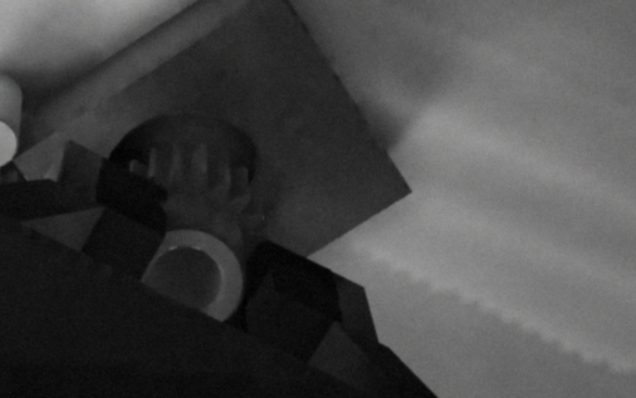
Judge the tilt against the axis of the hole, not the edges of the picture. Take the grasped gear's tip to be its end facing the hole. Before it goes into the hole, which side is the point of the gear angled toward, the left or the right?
It's angled toward the right.

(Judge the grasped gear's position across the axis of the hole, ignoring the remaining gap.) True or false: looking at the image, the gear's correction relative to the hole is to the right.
True

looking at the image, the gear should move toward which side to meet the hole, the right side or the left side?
the right side

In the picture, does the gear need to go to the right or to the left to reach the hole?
It needs to go to the right.

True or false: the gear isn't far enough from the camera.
False

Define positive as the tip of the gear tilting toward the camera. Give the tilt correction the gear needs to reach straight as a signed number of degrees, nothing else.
2
